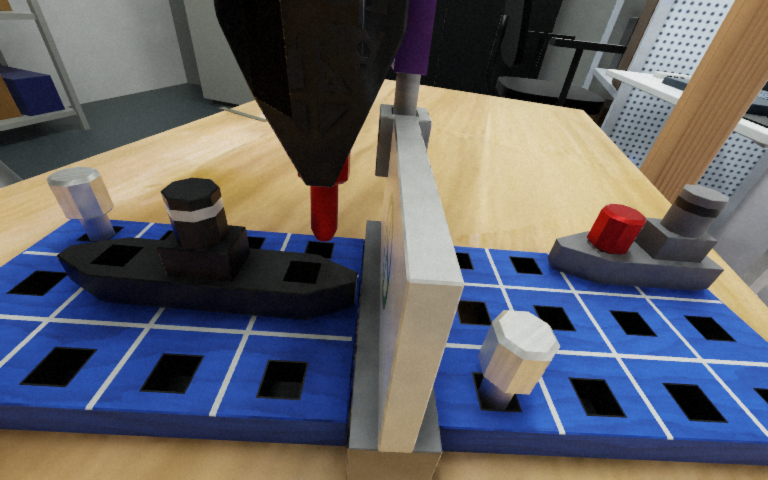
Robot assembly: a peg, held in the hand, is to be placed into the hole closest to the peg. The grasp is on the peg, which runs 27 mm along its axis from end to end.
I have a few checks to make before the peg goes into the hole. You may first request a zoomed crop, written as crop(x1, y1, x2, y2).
crop(240, 150, 390, 300)
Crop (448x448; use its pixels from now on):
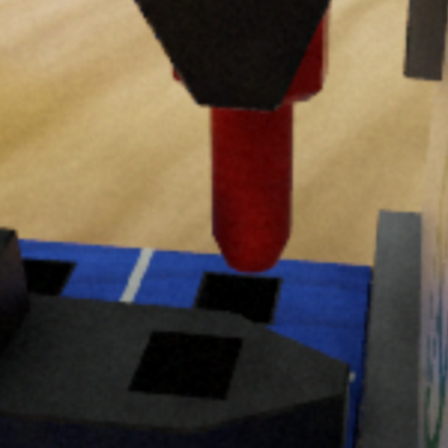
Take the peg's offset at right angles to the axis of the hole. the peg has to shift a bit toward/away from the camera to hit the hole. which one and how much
toward, 5.7 mm
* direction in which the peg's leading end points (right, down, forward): [-0.08, 0.89, 0.45]
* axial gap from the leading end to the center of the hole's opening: 5.6 mm
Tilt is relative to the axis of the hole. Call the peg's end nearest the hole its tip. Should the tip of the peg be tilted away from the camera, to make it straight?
Yes
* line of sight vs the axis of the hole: 49°
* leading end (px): [251, 264]
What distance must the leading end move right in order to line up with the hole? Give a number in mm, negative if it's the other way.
-5.4
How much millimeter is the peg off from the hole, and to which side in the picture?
5.4 mm to the right
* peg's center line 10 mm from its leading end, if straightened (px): [250, 158]
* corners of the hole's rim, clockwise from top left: [152, 329], [244, 338], [225, 400], [126, 391]
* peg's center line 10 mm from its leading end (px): [252, 150]
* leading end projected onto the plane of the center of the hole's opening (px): [252, 317]
